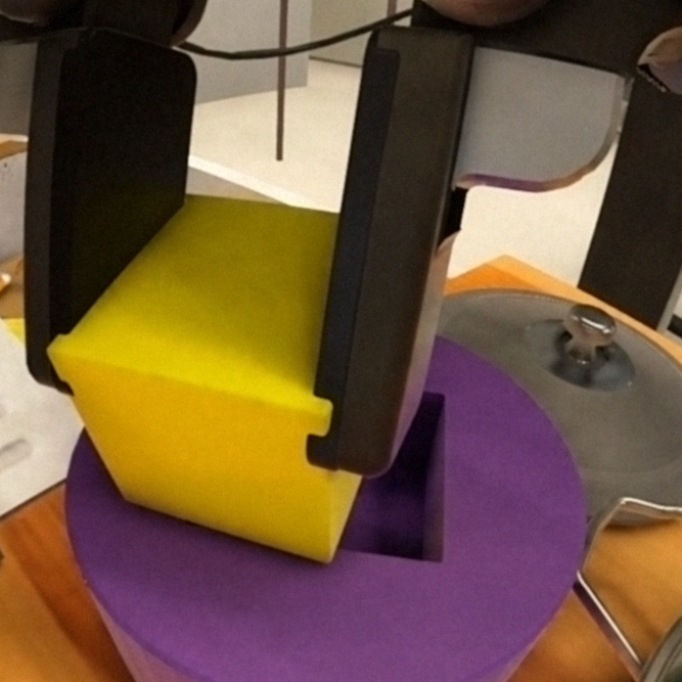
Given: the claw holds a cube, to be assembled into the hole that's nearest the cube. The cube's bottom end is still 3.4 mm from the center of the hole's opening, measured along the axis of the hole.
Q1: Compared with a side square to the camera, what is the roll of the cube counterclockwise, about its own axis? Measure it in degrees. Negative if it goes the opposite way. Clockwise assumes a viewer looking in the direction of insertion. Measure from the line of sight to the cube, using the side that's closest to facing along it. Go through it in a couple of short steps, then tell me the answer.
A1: Across its leading end, its midline runs from x=172, y=416 to x=365, y=467
Square to the camera, that would run from x=161, y=458 to x=366, y=423
So it's rolled about 30° clockwise
Answer: -30
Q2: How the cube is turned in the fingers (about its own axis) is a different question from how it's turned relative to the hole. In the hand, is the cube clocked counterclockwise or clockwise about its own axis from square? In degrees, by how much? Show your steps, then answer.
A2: Across its leading end, its midline runs from x=172, y=416 to x=365, y=467
Square in the fingers, that would run from x=172, y=415 to x=365, y=468
So it's rolled about 0°
Answer: 0 degrees
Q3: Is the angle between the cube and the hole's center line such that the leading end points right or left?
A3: right
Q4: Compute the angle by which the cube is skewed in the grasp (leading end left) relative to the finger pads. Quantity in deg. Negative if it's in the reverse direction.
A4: 0
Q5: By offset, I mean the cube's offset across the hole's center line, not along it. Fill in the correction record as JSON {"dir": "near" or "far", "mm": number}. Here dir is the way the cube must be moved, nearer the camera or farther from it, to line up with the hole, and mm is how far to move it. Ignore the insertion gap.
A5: {"dir": "far", "mm": 1.9}
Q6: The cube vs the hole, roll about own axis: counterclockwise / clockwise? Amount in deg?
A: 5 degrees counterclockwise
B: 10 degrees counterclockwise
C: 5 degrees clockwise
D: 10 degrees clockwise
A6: D
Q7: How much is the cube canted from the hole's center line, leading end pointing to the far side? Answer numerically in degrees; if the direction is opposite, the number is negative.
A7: 10
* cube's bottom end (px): x=263, y=440
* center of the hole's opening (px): x=330, y=451
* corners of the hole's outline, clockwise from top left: x=246, y=366, x=444, y=394, x=442, y=564, x=185, y=524
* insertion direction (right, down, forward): [-0.06, 0.68, 0.73]
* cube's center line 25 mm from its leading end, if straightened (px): x=262, y=278
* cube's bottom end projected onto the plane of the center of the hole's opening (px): x=264, y=458
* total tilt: 11 degrees
